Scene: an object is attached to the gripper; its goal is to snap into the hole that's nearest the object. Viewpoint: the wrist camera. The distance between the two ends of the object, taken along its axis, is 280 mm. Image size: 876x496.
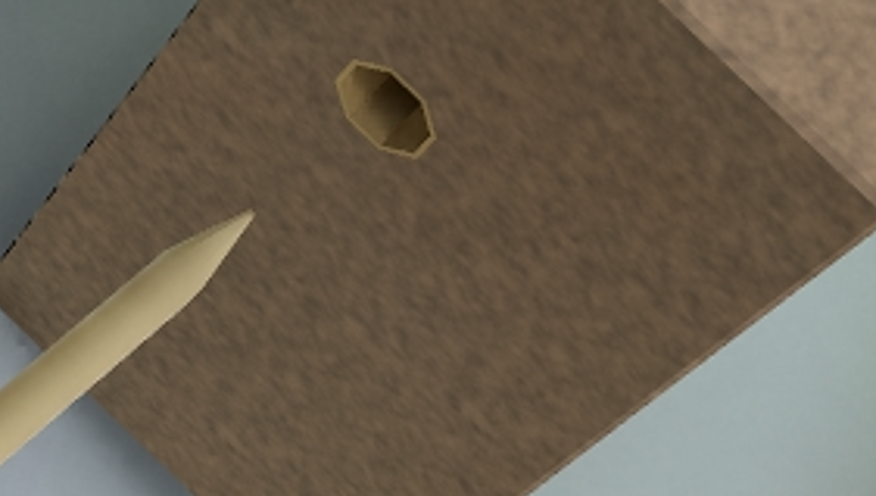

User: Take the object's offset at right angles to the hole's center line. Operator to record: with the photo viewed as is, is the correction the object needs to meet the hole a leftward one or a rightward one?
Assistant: Rightward
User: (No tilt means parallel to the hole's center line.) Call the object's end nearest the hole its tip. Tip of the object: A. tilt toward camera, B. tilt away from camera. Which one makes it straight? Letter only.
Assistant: A
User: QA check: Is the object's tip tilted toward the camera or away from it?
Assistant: The tip is tilted 22° away from the camera.
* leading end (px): (250, 213)
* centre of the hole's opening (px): (385, 109)
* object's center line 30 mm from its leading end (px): (60, 375)
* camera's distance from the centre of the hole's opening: 30.9 cm
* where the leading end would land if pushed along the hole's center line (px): (366, 96)
